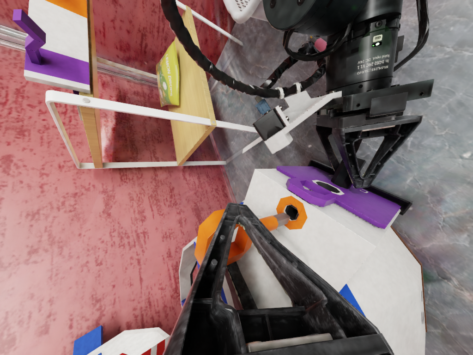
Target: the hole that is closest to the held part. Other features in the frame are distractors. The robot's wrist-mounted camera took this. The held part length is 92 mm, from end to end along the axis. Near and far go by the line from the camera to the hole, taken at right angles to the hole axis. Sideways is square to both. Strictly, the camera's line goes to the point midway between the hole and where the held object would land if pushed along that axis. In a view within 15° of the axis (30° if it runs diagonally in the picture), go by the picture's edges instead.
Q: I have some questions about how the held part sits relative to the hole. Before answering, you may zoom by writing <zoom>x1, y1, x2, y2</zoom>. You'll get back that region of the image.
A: <zoom>240, 180, 340, 280</zoom>
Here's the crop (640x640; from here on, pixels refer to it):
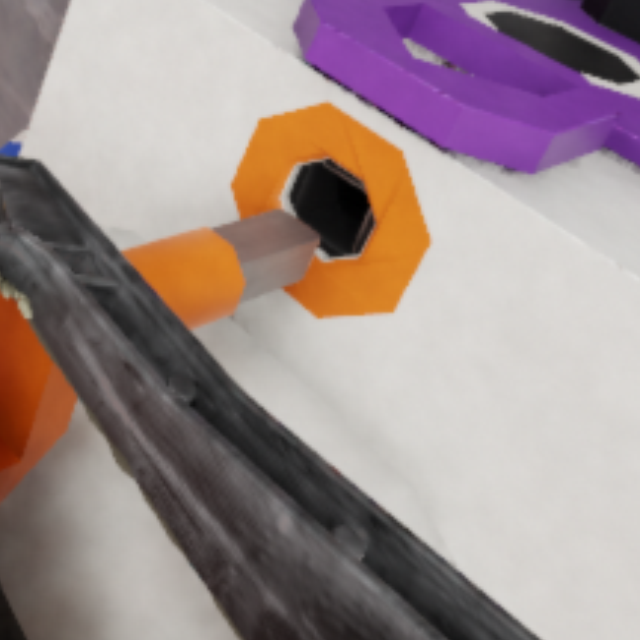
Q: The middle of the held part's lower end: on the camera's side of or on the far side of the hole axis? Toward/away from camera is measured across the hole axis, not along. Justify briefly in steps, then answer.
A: Leading end at (301, 240), hole at (322, 211)
Gap along the axis ≈ 4.5 mm
Pushed straight in, it lands at (317, 234)
Its miss has a component of 13.9 px away from the camera
Scale that way ≈ 5.39 px/mm
Offset = 13.9 / 5.39 = 2.6 mm
Final answer: Far side
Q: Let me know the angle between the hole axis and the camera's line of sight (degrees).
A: 35°
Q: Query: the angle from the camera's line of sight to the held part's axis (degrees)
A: 37°
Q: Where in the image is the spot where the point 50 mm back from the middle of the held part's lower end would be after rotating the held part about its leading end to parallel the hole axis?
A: (65, 322)
